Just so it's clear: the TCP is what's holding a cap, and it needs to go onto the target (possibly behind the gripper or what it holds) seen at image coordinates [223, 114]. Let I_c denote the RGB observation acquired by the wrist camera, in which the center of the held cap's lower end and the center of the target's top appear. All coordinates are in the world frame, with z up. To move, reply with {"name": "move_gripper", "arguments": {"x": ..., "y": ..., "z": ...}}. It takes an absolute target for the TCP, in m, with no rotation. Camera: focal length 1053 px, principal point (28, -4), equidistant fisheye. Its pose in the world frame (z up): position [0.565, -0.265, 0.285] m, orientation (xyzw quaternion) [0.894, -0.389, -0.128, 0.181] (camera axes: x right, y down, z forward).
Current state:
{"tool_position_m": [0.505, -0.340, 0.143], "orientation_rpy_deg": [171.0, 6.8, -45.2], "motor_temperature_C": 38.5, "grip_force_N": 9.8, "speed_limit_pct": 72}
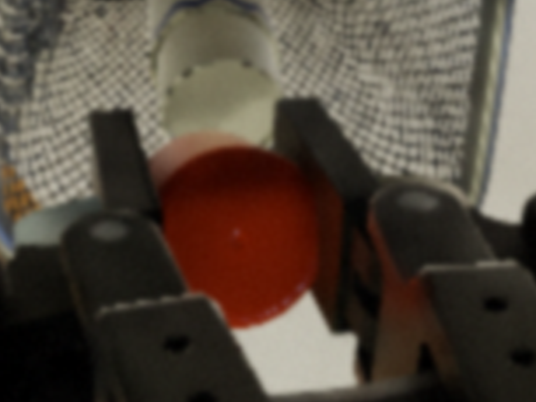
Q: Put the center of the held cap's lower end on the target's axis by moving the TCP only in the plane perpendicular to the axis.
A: {"name": "move_gripper", "arguments": {"x": 0.509, "y": -0.343, "z": 0.143}}

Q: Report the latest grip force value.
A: 9.8 N
